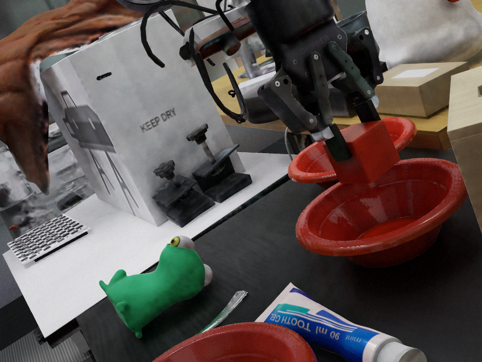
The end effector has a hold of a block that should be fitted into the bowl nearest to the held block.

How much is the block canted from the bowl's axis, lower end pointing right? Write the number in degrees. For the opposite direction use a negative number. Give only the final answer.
3
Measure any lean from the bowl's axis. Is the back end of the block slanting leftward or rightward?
It slants leftward.
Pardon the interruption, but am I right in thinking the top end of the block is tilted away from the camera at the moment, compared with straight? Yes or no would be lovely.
Yes
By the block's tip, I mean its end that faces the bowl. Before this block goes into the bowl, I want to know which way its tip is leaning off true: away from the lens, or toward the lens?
Toward the lens
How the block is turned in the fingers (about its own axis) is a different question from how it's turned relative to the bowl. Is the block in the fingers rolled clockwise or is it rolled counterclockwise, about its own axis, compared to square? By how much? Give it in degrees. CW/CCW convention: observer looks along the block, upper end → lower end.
1° clockwise
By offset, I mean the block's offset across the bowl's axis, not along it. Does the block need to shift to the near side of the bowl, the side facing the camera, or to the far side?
near
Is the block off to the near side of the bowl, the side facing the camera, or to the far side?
far
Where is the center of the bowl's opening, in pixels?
[376, 199]
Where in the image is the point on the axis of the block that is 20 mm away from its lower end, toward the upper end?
[362, 155]
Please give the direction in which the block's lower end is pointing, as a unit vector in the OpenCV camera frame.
[0.45, 0.86, 0.24]
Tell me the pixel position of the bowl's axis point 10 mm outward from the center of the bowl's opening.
[373, 190]
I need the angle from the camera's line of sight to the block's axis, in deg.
71
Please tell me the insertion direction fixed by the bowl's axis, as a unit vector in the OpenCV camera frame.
[0.41, 0.86, 0.30]
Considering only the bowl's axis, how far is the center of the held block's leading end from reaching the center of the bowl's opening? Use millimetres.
21.9 mm
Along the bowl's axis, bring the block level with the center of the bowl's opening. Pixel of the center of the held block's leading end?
[377, 190]
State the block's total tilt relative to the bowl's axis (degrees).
4
